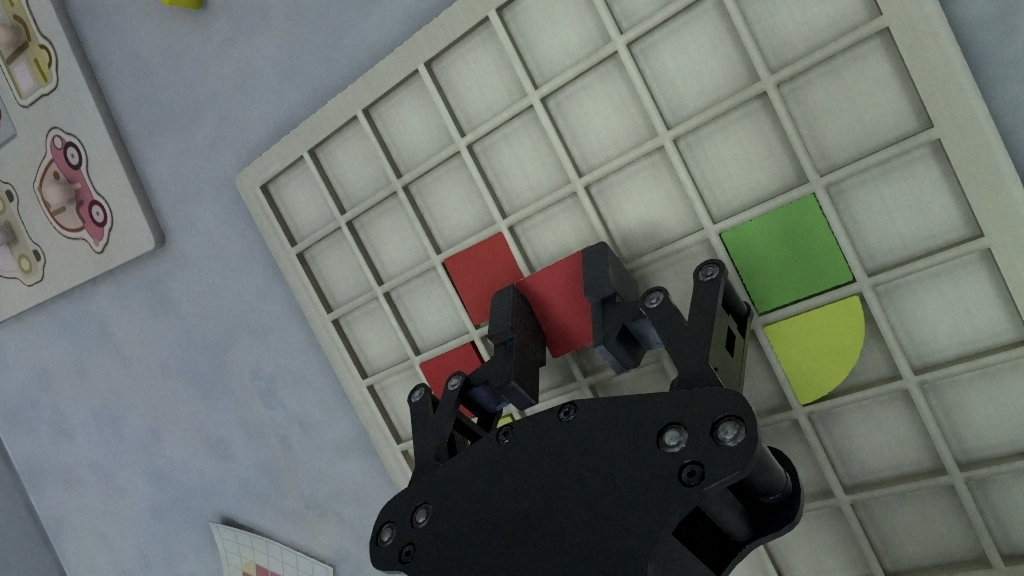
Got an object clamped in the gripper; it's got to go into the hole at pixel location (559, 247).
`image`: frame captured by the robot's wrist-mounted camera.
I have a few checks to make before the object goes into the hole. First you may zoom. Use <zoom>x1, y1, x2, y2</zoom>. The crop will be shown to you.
<zoom>460, 120, 760, 420</zoom>
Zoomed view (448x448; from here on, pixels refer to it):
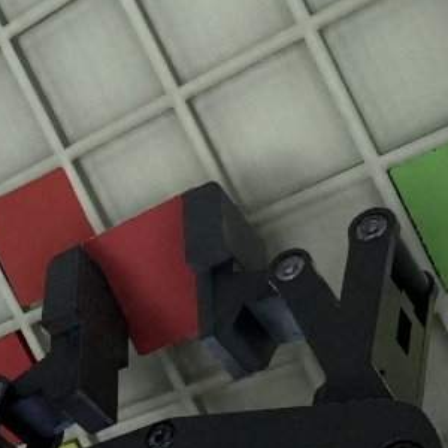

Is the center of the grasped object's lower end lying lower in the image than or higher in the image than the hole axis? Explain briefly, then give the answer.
Leading end at (169, 271), hole at (148, 190)
Gap along the axis ≈ 14.7 mm
Pushed straight in, it lands at (191, 251)
Its miss has a component of 56.0 px down in the image
Scale that way ≈ 4.56 px/mm
Offset = 56.0 / 4.56 = 12.3 mm
Final answer: Lower

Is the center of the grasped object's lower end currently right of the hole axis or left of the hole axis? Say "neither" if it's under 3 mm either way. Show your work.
Leading end at (169, 271), hole at (148, 190)
Gap along the axis ≈ 14.7 mm
Pushed straight in, it lands at (191, 251)
Its miss has a component of 45.1 px right
Scale that way ≈ 4.53 px/mm
Offset = 45.1 / 4.53 = 10.0 mm
Final answer: Right

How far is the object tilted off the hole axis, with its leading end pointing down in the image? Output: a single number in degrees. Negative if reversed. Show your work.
Leading end at (169, 271)
10 mm back along its center line: (155, 284)
If it were straight, that would be at (153, 286)
The difference has a component of 2.8 px up in the image
At about 5.03 px/mm, that's 2.8 / 5.03 = 0.6 mm
Its tail end leans asin(0.6 / 10) = 3° that way, so its leading end points down in the image
Final answer: 3
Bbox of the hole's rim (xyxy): [70, 105, 232, 269]
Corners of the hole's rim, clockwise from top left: (70, 160), (173, 105), (232, 222), (125, 269)
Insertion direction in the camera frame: [0.40, -0.27, 0.88]
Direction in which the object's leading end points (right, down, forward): [0.37, -0.22, 0.91]
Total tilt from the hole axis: 4°
